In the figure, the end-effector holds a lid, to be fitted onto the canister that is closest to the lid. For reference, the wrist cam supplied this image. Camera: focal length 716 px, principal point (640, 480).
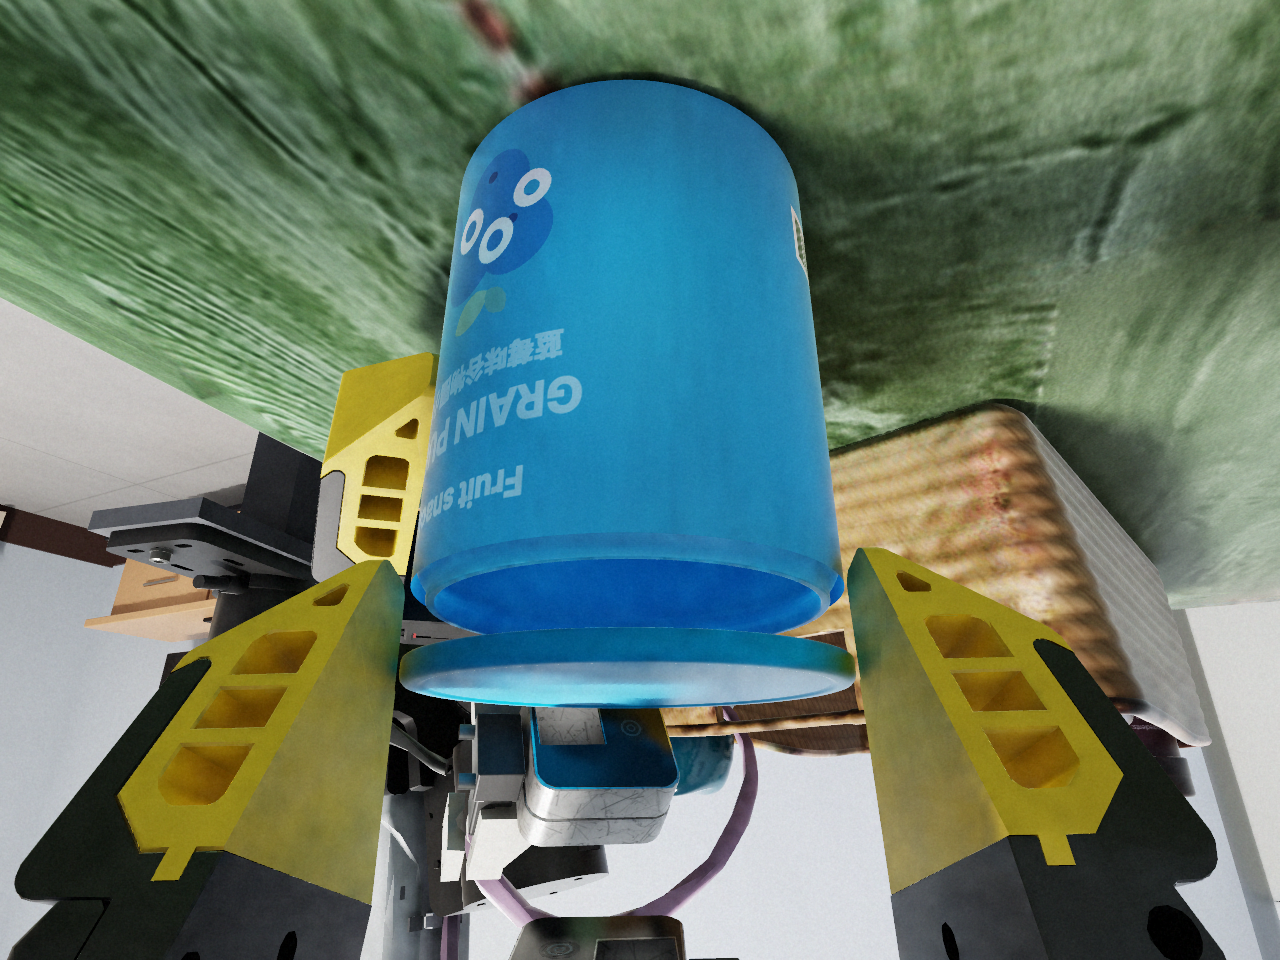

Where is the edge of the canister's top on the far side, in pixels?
(628, 649)
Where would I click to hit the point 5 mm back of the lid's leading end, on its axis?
(628, 689)
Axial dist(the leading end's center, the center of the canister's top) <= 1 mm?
no
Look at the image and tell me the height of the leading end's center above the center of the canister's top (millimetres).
10.5 mm
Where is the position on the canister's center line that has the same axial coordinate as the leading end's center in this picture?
(628, 661)
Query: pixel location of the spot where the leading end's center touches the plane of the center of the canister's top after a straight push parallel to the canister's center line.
(628, 621)
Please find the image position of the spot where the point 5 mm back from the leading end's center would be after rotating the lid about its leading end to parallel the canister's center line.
(628, 689)
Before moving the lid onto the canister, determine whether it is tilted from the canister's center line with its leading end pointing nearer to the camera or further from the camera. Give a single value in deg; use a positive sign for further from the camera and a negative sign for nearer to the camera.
-1
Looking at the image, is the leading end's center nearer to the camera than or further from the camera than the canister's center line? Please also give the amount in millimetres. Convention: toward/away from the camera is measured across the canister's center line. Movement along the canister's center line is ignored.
further, 7.3 mm
